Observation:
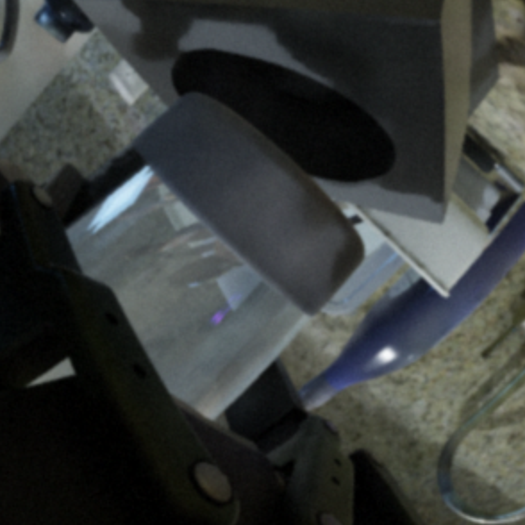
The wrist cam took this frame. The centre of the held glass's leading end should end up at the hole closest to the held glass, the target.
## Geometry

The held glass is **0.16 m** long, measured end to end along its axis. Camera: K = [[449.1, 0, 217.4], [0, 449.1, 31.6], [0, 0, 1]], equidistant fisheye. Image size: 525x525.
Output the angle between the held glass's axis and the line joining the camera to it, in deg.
82°
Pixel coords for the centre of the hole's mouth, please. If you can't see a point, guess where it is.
(278, 126)
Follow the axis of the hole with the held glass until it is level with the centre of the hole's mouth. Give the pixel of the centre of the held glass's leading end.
(297, 128)
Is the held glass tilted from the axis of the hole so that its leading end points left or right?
right
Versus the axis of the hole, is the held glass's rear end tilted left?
yes
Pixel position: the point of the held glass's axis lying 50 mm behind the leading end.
(158, 288)
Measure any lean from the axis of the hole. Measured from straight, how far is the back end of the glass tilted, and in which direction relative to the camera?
7°, away from the camera
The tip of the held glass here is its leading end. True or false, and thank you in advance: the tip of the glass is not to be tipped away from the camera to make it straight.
False
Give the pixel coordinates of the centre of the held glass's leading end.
(276, 174)
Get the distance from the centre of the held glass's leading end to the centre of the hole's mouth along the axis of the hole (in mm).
17 mm
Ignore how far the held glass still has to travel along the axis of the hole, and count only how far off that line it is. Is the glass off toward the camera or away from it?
toward
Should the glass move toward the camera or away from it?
away
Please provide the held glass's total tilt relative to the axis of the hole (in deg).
20°
